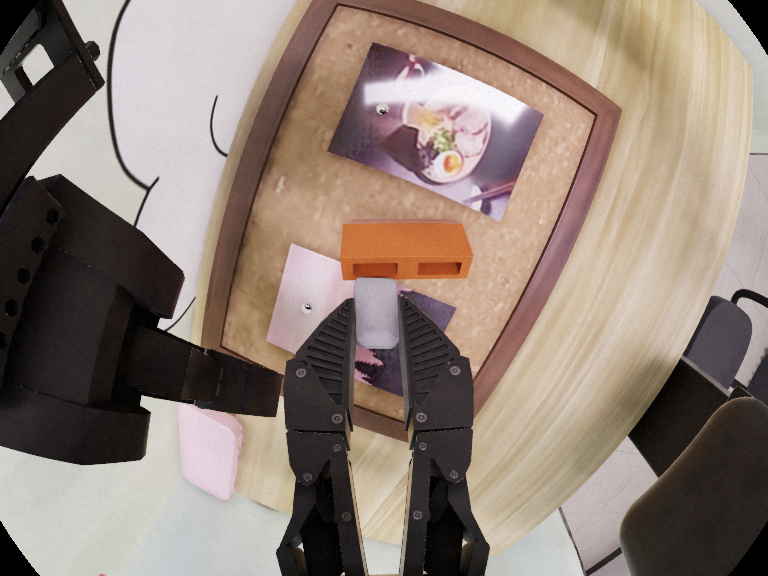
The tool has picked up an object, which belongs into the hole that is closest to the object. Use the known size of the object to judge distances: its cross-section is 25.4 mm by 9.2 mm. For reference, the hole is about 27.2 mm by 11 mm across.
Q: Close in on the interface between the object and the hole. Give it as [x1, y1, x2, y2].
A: [310, 230, 440, 360]
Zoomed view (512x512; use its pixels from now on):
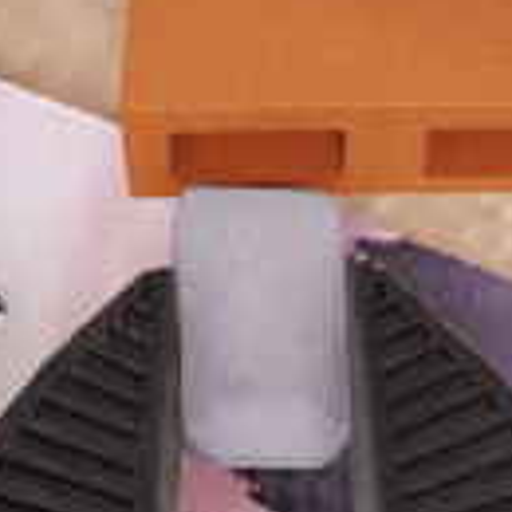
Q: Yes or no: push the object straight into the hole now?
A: No. Tilt the object's tail end 8 deg nearer to the camera, pivoting on its leading end. Twist it 8 deg anticlockwise, as seen from its tail end. Move the object 6.1 mm nearer to the camera. Then guide it straight in.
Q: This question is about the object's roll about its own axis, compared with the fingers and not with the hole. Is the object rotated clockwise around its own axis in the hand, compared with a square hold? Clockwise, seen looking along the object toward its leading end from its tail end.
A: yes
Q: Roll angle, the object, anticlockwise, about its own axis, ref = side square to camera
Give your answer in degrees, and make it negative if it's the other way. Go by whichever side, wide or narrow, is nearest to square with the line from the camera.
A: -9
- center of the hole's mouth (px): [256, 156]
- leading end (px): [254, 202]
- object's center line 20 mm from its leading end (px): [260, 315]
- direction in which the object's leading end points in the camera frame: [-0.05, -0.84, 0.54]
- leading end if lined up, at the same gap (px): [257, 175]
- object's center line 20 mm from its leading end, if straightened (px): [256, 304]
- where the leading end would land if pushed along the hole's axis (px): [254, 183]
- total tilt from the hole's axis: 8 deg
